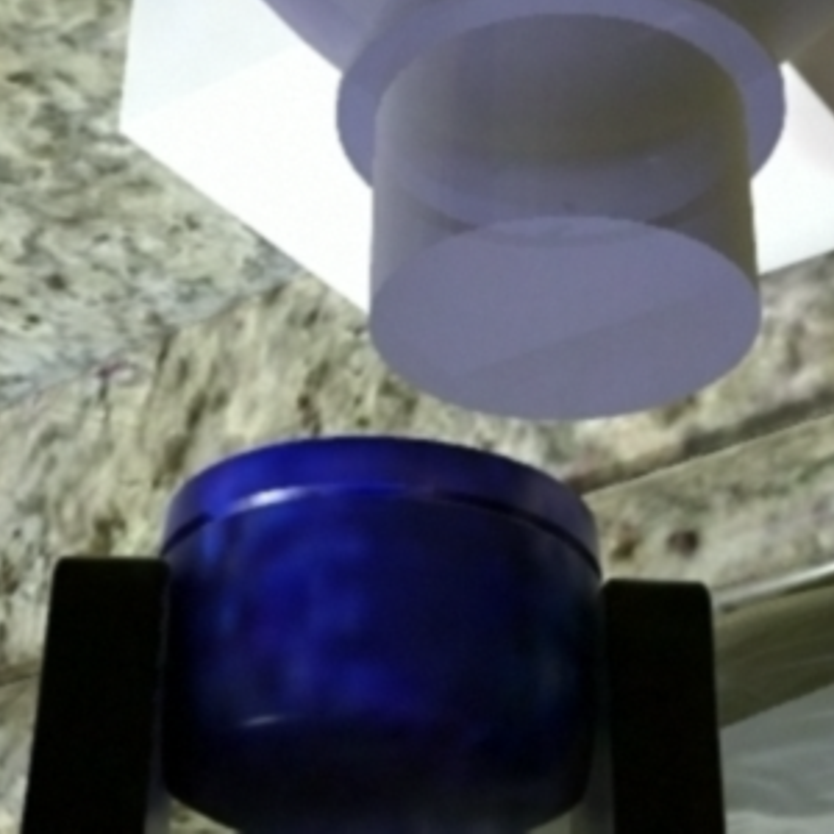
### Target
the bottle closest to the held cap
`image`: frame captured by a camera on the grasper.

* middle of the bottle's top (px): [564, 328]
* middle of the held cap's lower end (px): [382, 536]
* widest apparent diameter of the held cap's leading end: 436 px
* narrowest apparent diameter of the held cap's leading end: 184 px
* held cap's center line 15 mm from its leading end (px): [373, 740]
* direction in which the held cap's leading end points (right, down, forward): [0.03, -0.86, 0.51]
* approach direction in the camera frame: [0.01, -0.86, 0.51]
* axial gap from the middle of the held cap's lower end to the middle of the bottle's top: 8.2 mm
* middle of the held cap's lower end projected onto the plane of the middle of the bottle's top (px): [384, 433]

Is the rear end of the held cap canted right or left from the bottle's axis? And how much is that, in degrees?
left, 1°

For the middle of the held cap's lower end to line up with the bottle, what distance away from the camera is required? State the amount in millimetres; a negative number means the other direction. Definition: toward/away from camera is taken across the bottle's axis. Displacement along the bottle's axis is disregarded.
-14.9

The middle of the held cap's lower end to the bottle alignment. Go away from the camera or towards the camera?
towards
